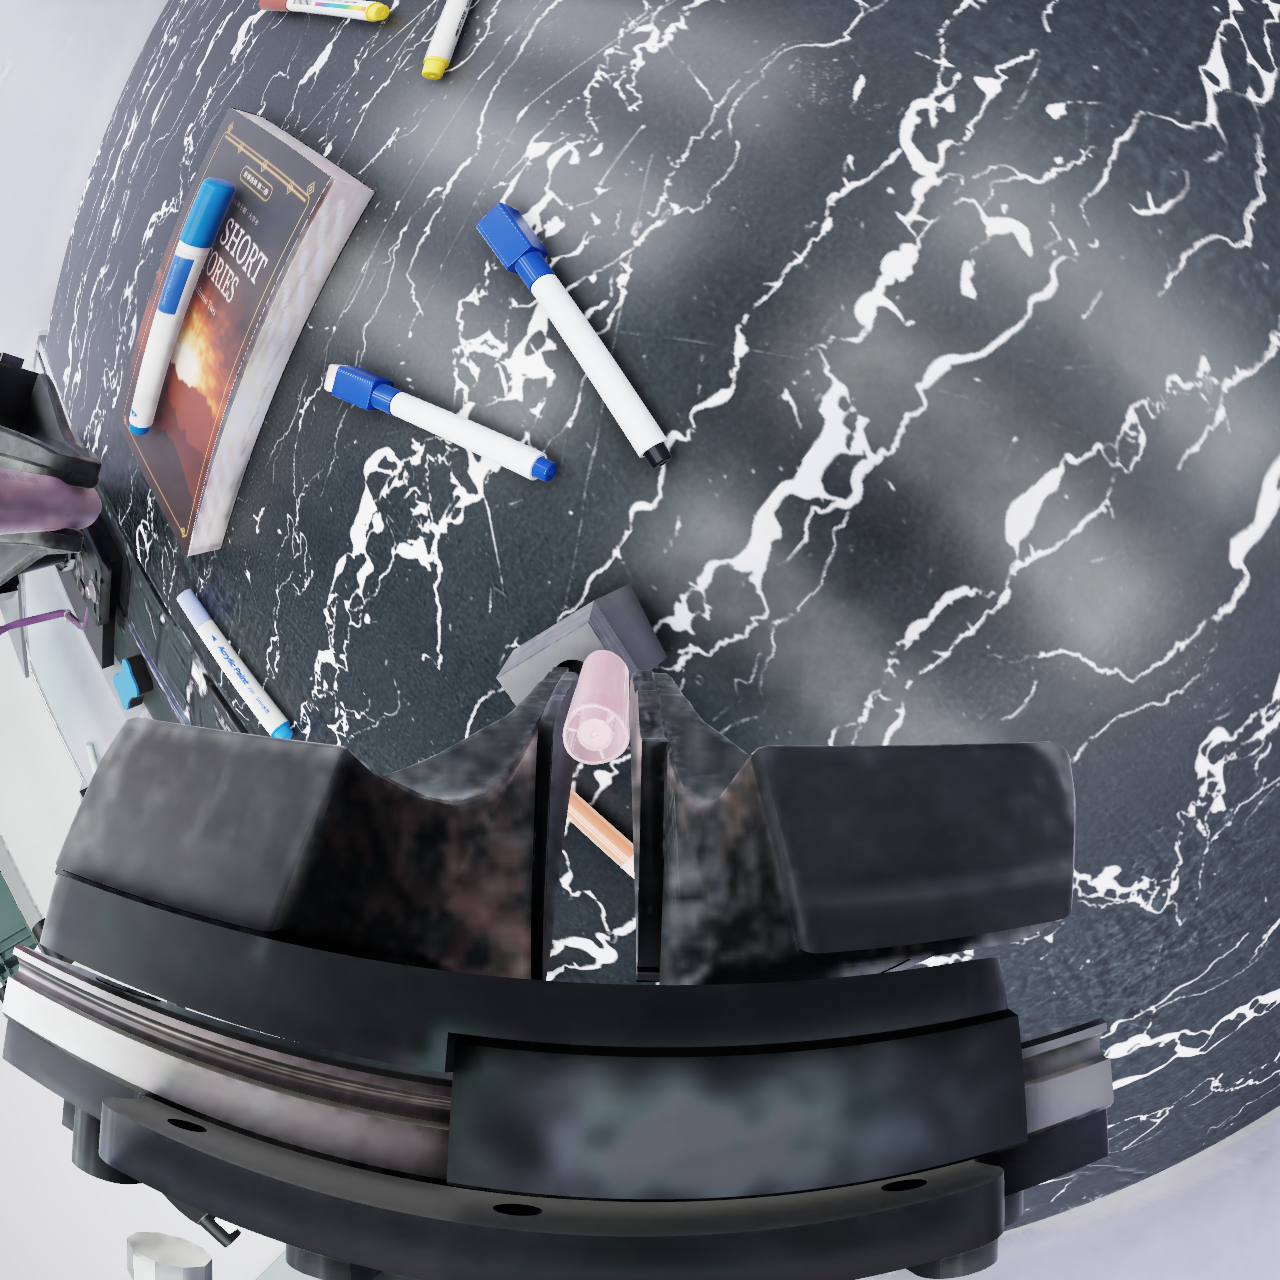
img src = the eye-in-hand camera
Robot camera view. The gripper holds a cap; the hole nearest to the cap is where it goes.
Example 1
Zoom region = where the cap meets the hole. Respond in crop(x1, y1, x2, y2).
crop(530, 570, 700, 740)
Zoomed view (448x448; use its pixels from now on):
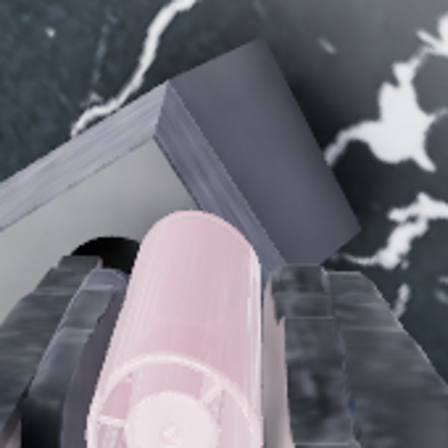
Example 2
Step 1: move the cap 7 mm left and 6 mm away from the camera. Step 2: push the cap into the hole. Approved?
Yes. It's already straight, so go ahead.
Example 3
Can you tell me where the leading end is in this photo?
(196, 271)
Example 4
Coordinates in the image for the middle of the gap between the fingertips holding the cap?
(197, 238)
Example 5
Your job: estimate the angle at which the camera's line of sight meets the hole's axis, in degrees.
20 degrees
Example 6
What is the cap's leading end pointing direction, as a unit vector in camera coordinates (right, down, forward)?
[-0.01, -0.26, 0.97]
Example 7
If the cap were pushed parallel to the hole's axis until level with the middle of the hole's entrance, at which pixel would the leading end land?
(196, 263)
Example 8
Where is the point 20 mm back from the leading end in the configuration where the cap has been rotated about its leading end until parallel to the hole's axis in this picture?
(187, 346)
